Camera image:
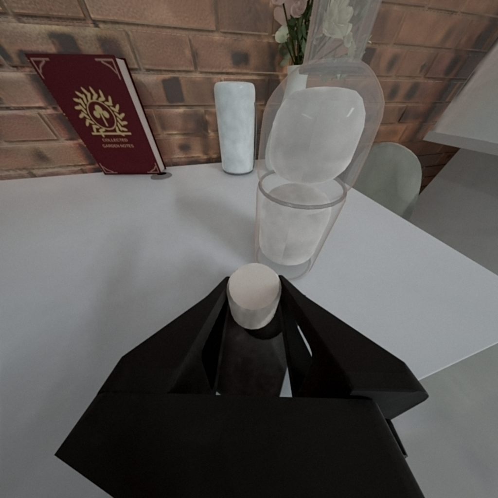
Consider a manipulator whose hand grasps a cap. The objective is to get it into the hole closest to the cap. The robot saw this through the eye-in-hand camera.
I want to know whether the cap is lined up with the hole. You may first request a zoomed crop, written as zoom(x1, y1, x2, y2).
zoom(180, 250, 320, 390)
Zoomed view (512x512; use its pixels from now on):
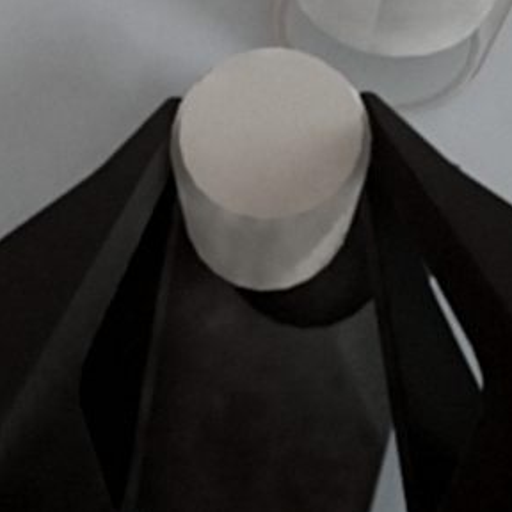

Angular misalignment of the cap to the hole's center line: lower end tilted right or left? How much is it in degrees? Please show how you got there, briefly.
Lower end at [268, 194]
20 mm back along its center line: [269, 149]
If it were straight, that would be at [271, 149]
The difference has a component of 1.7 px left
At about 5.31 px/mm, that's 1.7 / 5.31 = 0.3 mm
Its tail end leans asin(0.3 / 20) = 1° that way, so its lower end points right
Final answer: right, 1 deg
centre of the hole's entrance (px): [305, 222]
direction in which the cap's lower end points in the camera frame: [0.01, 0.69, 0.73]
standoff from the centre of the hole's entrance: 14.0 mm
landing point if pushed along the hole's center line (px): [266, 219]
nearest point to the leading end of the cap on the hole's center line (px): [310, 197]
